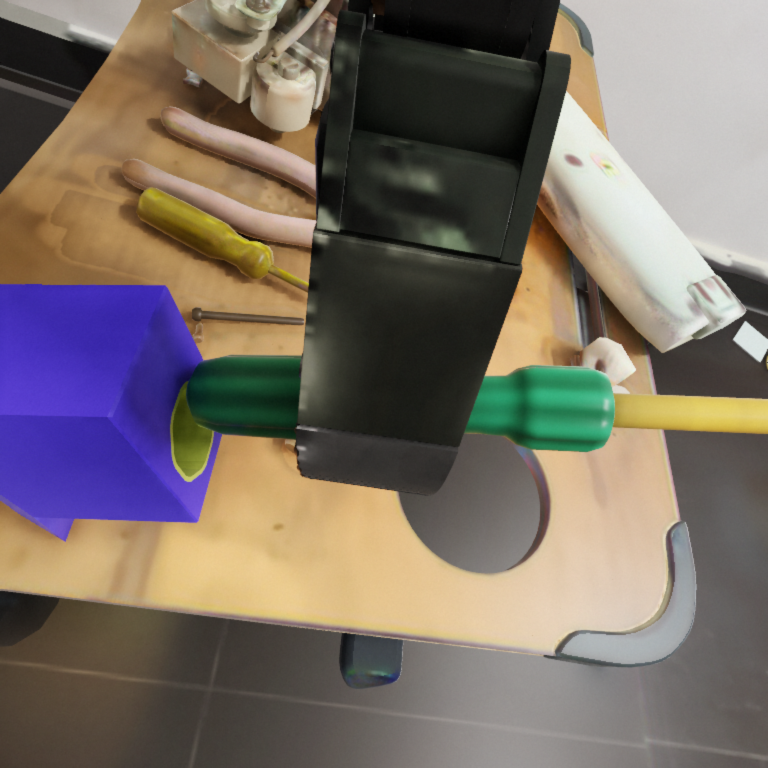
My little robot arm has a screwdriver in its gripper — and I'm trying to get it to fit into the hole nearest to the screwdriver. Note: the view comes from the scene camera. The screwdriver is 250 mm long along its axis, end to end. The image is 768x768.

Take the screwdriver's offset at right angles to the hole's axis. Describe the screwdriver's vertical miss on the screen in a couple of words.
Too far up
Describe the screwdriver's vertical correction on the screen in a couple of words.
Move it down
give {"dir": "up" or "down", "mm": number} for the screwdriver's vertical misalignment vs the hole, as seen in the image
{"dir": "up", "mm": 10}
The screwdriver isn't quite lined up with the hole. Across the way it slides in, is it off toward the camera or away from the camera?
toward
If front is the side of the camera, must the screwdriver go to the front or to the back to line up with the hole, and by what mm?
To the back, 5 mm.
